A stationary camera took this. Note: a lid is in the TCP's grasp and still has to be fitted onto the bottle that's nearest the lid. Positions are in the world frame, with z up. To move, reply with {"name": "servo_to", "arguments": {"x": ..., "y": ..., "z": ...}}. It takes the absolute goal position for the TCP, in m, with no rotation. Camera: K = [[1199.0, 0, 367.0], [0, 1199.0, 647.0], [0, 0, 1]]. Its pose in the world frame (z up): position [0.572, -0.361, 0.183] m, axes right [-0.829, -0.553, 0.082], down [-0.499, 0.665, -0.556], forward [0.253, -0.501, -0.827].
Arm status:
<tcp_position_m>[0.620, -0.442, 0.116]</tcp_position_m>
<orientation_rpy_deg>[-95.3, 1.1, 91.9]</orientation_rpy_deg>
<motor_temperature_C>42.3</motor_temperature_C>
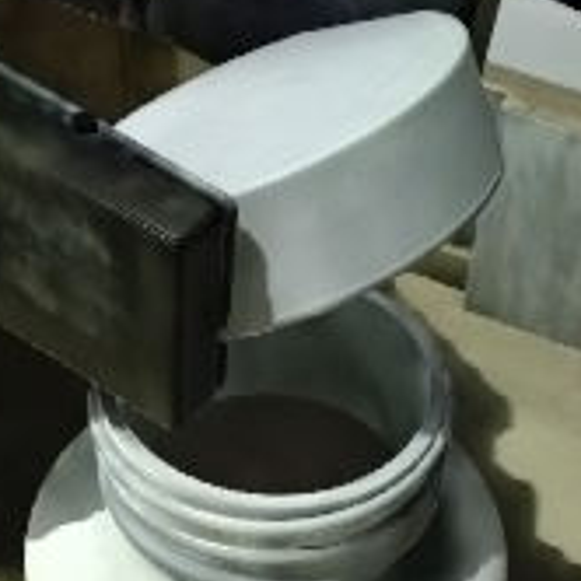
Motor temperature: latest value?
42.3 C
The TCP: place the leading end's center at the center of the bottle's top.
{"name": "servo_to", "arguments": {"x": 0.617, "y": -0.434, "z": 0.105}}
